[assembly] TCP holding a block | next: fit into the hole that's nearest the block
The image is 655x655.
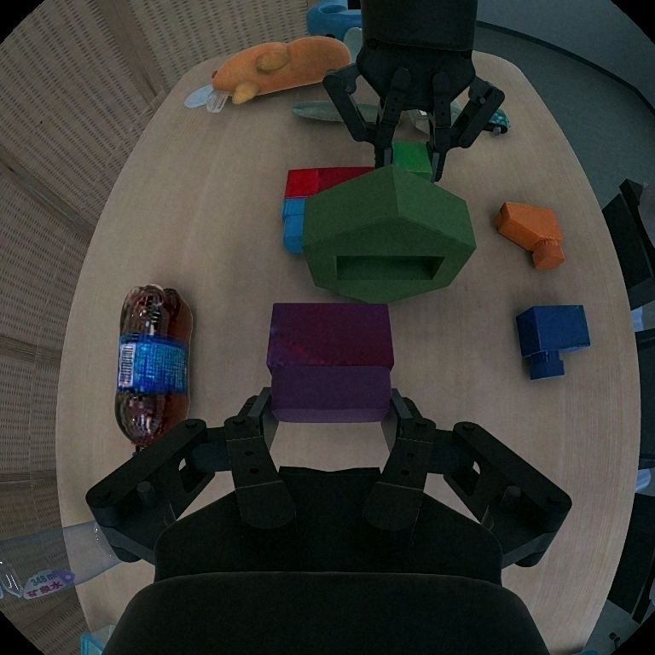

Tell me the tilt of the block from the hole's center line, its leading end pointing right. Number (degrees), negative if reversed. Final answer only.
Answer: -3
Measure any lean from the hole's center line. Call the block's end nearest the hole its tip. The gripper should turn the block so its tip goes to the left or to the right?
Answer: So the tip goes to the right.
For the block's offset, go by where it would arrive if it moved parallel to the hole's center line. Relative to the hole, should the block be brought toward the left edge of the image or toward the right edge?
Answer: It should be brought toward the right edge.
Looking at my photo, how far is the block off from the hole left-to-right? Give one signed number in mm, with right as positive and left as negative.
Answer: -35 mm
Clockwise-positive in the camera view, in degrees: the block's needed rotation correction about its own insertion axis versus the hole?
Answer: -5°
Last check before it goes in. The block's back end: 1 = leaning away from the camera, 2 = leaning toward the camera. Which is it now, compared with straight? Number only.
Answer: 2
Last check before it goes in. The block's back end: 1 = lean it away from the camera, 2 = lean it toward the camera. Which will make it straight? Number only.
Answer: 1
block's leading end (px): [330, 317]
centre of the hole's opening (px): [387, 268]
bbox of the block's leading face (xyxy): [273, 302, 387, 331]
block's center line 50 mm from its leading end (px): [330, 401]
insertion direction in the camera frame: [0.02, -0.97, 0.25]
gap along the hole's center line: 32 mm
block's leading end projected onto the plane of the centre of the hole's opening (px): [331, 268]
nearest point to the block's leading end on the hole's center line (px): [390, 317]
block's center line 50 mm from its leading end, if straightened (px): [329, 405]
